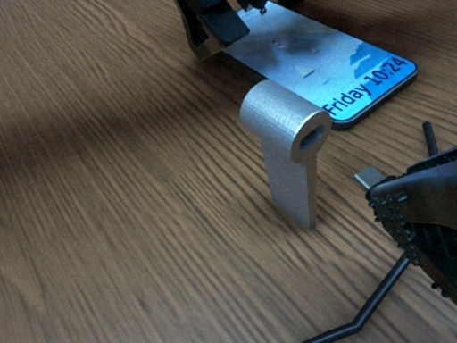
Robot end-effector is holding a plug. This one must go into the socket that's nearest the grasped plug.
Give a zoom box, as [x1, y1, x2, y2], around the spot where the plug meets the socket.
[250, 80, 400, 230]
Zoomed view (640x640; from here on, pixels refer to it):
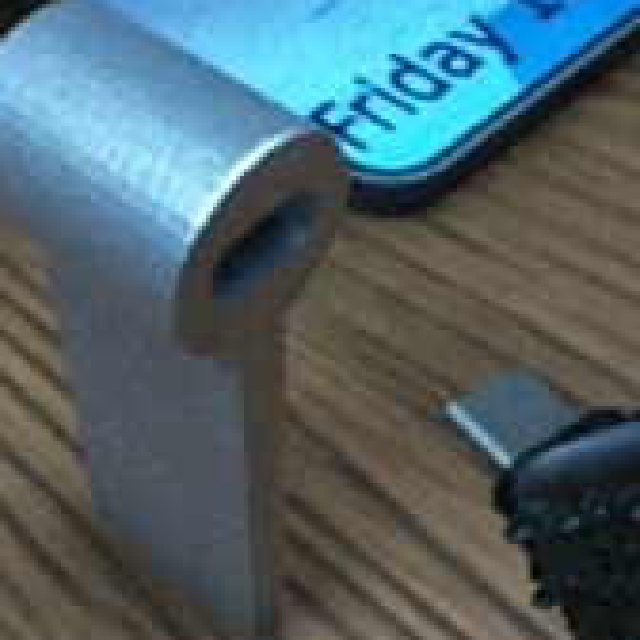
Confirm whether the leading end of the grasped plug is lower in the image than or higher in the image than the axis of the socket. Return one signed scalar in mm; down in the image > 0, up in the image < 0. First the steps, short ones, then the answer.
Leading end at (482, 392), socket at (263, 247)
Gap along the axis ≈ 22.8 mm
Pushed straight in, it lands at (260, 249)
Its miss has a component of 3.1 px down in the image
Scale that way ≈ 12.05 px/mm
Offset = 3.1 / 12.05 = 0.3 mm
Final answer: 0.3
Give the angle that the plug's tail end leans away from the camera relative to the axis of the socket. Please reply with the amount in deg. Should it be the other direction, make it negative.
-7
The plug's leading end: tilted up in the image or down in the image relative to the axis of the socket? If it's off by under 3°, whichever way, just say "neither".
Up
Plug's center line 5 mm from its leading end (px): (528, 434)
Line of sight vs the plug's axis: 64°
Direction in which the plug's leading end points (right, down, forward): [-0.47, -0.62, 0.63]
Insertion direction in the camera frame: [-0.62, -0.53, 0.58]
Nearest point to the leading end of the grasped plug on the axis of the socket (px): (485, 390)
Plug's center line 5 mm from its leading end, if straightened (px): (537, 427)
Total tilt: 11°
